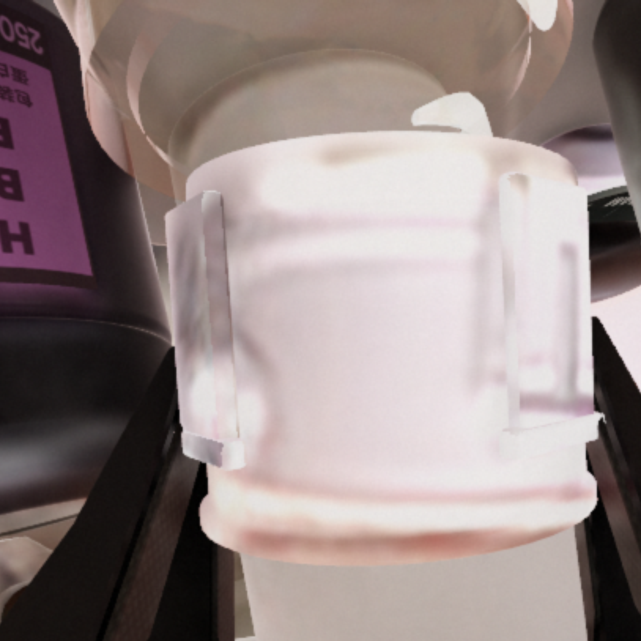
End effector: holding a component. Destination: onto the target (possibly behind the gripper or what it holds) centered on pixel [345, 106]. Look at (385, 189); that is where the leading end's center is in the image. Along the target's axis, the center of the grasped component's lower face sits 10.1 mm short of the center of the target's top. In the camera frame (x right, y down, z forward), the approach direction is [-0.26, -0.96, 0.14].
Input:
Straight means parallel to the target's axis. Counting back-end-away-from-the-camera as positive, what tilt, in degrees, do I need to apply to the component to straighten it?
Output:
-12 degrees

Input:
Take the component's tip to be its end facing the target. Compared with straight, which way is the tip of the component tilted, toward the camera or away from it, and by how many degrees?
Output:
Toward the camera, 12°

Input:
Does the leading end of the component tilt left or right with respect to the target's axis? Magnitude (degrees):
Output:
Right, 13°

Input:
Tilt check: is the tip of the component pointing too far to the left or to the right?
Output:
right

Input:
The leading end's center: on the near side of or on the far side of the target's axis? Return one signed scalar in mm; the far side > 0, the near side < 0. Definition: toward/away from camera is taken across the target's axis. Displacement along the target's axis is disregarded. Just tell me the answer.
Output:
10.2

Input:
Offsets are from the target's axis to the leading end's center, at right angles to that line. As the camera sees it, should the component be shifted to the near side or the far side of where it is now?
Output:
the near side

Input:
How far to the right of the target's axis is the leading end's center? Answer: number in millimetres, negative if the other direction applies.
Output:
2.7

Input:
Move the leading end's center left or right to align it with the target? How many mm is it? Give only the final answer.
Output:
Left, 2.7 mm

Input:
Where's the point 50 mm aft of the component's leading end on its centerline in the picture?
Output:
(400, 482)

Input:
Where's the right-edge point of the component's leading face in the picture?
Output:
(572, 182)

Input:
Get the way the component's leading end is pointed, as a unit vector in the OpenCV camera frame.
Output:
[-0.05, -1.00, -0.07]

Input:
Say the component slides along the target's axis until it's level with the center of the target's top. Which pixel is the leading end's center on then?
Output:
(370, 135)
